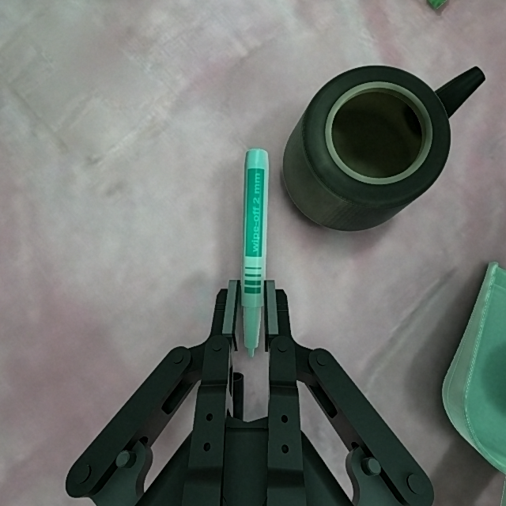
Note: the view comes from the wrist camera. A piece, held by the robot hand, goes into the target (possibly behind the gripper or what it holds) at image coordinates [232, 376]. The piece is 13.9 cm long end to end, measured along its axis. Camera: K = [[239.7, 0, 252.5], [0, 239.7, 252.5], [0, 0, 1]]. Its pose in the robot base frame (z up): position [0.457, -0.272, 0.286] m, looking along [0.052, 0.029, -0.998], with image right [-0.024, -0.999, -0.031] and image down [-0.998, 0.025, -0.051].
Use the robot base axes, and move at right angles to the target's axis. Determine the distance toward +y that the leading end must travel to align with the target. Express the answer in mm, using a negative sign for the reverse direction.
14.1

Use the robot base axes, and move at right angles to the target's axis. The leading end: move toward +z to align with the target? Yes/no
No

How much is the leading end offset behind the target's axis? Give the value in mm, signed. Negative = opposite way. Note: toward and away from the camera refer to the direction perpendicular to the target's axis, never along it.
-12.5

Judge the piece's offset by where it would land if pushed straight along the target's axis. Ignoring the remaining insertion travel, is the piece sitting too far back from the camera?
No.

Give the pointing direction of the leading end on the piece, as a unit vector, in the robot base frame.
[-0.99, 0.06, -0.10]

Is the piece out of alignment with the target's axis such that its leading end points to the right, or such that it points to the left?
Left

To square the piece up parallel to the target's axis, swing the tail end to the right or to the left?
Left

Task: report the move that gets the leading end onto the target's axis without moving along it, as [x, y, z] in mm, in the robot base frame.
[0.0, 14.1, -11.3]

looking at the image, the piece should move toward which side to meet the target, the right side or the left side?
the left side

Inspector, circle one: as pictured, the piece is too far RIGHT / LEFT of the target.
Right

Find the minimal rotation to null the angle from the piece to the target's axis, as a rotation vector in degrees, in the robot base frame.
[0, 6, 3]

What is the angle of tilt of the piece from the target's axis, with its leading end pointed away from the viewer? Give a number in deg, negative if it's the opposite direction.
6

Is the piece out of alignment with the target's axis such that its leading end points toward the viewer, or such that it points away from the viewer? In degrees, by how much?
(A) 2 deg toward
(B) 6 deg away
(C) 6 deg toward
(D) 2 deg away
B

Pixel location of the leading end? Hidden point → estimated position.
(250, 356)

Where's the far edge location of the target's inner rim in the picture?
(233, 373)

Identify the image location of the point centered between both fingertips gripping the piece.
(252, 297)

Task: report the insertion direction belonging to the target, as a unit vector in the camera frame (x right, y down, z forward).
[0.02, 1.00, -0.05]

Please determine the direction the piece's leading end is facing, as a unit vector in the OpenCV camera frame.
[-0.03, 1.00, 0.05]

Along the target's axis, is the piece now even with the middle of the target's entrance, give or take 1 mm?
No

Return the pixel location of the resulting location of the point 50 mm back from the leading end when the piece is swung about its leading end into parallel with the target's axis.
(249, 284)

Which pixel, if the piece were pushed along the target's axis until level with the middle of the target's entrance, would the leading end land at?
(251, 384)
